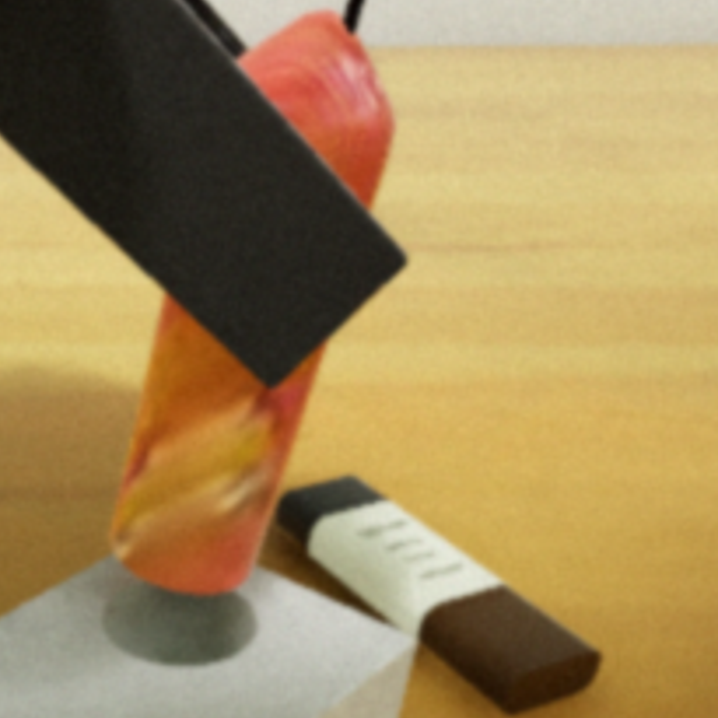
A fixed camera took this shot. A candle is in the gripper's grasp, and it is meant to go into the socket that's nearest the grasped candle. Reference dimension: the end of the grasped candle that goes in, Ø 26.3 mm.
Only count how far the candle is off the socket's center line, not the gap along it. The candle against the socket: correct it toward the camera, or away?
toward the camera
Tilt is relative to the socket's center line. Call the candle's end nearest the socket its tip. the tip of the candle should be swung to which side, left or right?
right
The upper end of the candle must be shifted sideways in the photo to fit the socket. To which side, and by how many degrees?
Left, 10°
